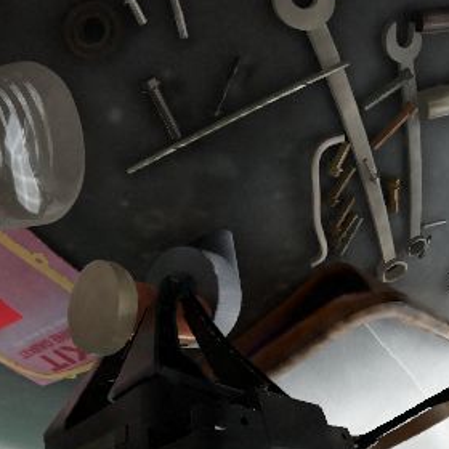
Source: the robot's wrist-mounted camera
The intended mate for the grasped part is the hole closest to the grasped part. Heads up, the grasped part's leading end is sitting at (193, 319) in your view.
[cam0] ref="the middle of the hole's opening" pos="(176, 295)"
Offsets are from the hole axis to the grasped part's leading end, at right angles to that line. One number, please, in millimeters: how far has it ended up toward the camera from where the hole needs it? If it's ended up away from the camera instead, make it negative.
+18 mm
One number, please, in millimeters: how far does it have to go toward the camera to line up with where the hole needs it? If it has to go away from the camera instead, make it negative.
-18 mm
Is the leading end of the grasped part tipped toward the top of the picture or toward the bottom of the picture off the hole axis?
Down
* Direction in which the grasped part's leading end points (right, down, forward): [0.65, 0.38, 0.66]
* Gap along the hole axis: 4 mm
